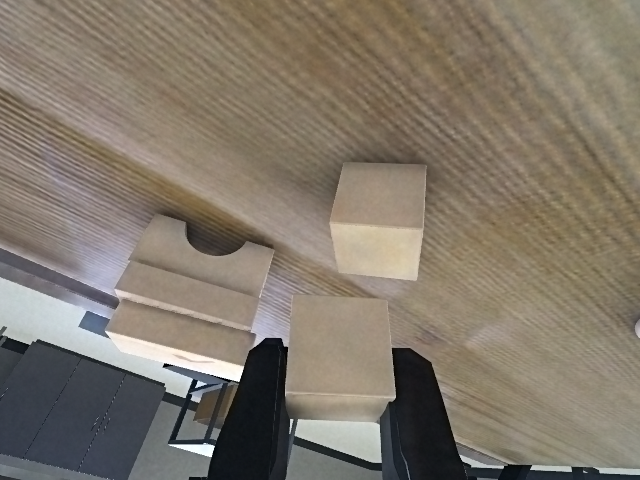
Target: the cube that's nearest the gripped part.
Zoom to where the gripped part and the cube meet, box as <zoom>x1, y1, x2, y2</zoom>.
<zoom>190, 130, 520, 460</zoom>
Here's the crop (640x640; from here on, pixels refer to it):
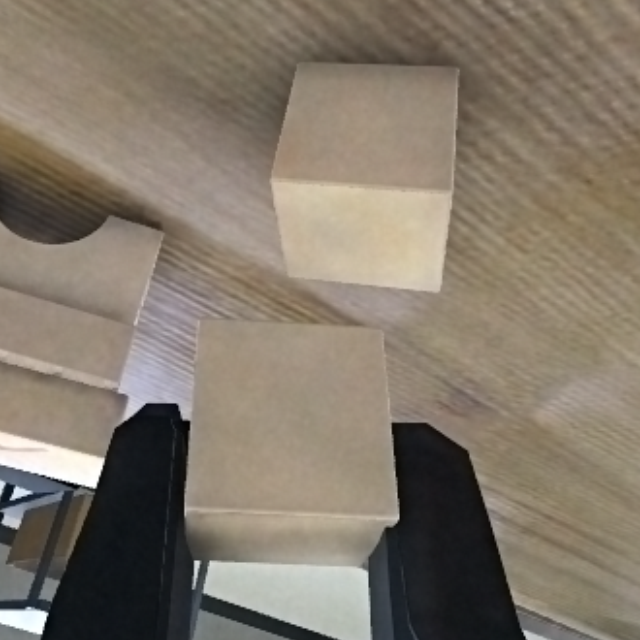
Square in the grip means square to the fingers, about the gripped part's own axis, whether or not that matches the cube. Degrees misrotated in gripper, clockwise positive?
+5°
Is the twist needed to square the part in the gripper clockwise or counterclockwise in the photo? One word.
counterclockwise
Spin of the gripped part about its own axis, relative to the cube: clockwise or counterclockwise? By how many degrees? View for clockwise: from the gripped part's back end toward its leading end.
Clockwise, 11 degrees
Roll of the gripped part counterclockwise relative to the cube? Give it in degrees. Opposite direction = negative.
-11
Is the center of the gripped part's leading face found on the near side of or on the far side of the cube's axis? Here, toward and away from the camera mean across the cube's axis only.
Far side
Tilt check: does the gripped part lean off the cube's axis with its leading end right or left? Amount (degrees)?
Left, 10 degrees
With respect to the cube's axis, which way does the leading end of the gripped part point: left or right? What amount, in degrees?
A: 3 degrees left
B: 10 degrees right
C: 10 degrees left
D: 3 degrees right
C
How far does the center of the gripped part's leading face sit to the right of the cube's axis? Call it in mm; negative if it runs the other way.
-10.1
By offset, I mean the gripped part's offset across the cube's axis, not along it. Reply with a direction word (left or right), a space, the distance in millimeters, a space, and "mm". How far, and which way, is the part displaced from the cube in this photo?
left 10.1 mm
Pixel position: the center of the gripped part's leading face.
x=282, y=359
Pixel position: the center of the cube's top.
x=359, y=240
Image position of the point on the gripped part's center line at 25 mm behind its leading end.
x=282, y=510
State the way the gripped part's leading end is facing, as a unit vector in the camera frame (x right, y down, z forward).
[0.03, -0.80, 0.60]
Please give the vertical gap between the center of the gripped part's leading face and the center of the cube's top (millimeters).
20.6 mm
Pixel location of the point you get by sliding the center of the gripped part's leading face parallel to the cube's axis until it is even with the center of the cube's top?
x=300, y=260
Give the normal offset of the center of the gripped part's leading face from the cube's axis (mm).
13.8 mm
